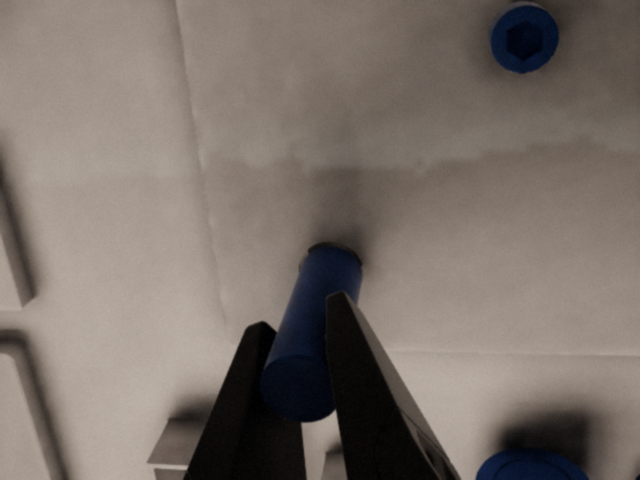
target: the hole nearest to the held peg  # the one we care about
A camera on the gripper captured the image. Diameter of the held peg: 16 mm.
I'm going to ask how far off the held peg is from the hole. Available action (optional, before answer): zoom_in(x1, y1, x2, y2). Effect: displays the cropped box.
zoom_in(220, 180, 480, 440)
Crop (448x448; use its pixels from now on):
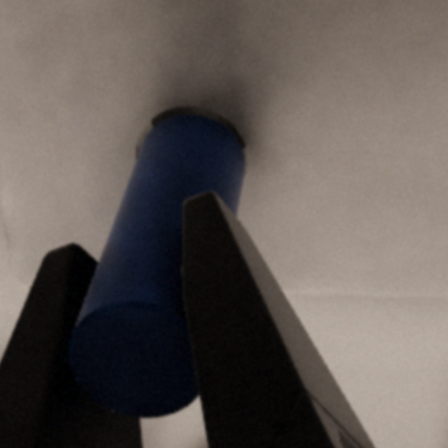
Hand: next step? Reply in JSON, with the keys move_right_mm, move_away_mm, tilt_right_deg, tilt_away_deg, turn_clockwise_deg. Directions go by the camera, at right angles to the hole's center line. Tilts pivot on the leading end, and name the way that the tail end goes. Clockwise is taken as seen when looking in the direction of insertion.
{"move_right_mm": -0.3, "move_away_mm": 0.1, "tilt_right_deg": 0, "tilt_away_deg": 0, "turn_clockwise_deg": 0}
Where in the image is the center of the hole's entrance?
(191,157)
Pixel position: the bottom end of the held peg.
(192,161)
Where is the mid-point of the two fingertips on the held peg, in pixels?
(142,241)
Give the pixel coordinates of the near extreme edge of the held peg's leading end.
(205,115)
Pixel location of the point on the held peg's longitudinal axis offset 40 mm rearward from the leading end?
(150,316)
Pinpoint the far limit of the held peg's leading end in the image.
(180,205)
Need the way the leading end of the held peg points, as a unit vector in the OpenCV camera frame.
[0.14, -0.41, 0.90]
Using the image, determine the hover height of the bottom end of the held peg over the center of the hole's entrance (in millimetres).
1.2 mm
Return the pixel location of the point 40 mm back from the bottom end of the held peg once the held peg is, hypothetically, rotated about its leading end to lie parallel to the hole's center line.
(149,317)
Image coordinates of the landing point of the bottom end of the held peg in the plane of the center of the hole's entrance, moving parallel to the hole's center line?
(193,157)
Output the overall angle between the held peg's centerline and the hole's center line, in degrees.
0 degrees
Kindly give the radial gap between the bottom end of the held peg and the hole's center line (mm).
0.3 mm
